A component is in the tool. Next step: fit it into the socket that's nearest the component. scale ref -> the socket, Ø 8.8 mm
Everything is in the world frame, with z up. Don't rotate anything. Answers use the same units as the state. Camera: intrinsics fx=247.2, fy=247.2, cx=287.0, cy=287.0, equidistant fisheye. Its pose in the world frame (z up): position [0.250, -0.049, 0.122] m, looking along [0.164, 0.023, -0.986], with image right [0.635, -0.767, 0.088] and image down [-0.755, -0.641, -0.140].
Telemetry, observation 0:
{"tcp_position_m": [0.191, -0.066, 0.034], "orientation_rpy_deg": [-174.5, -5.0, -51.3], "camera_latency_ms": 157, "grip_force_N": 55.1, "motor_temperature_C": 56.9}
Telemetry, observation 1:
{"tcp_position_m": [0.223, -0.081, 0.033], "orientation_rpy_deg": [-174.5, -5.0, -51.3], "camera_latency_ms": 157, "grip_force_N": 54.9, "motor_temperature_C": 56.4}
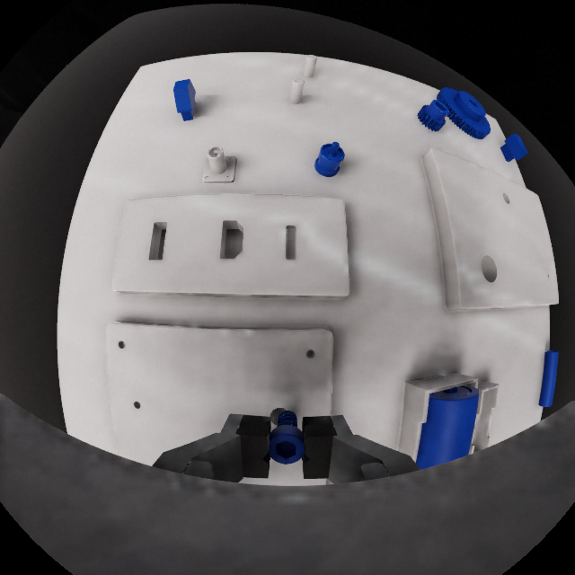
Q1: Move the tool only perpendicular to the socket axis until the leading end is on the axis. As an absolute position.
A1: [0.221, -0.079, 0.033]
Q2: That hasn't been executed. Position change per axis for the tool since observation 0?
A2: [0.032, -0.015, -0.001]
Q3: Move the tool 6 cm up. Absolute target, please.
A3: [0.223, -0.081, 0.093]
